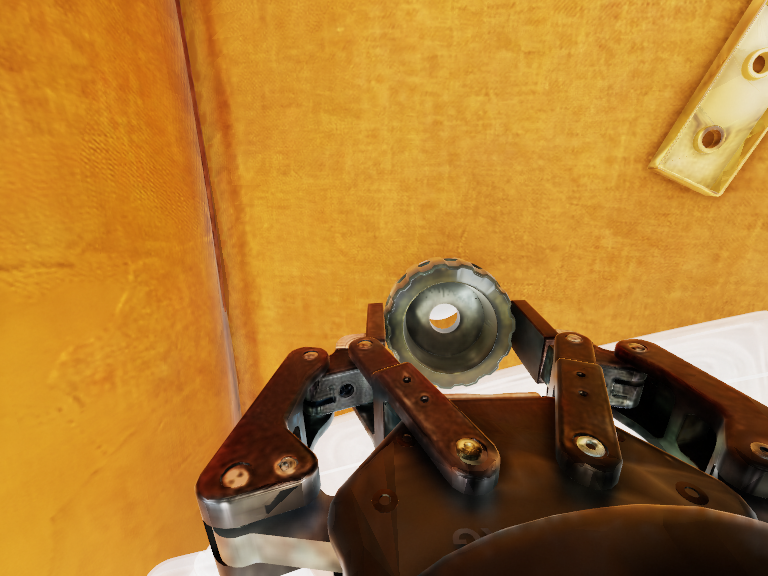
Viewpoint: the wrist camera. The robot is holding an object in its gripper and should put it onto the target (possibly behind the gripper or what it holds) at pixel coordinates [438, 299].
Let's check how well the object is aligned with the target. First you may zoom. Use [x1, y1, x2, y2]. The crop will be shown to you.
[380, 220, 570, 410]
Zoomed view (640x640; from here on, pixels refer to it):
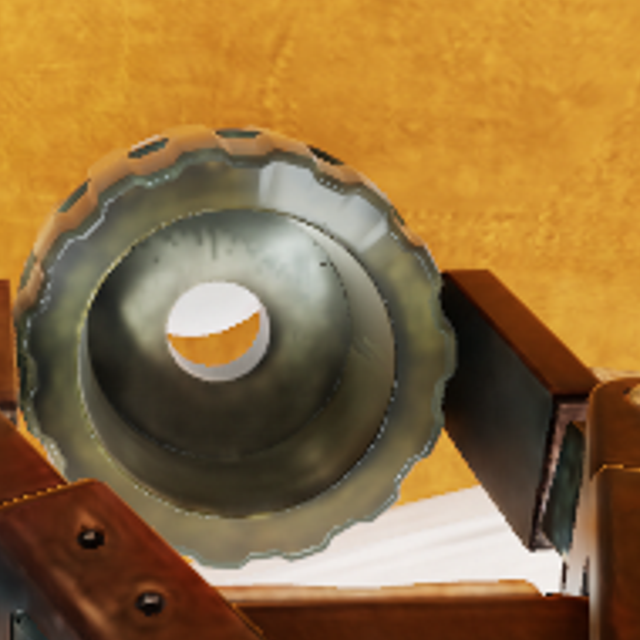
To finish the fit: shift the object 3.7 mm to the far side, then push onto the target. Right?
No. That move goes the wrong way. Swing the object's tail end 3° left and 10° to the far side, pivoting on its leading end. Shift the object 3.7 mm to the near side. Then slide it straight on.
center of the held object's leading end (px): [211, 317]
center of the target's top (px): [197, 268]
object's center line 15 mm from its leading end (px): [222, 340]
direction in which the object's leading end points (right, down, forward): [0.06, -0.14, 0.99]
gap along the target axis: 12.2 mm
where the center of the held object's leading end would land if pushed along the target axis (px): [203, 288]
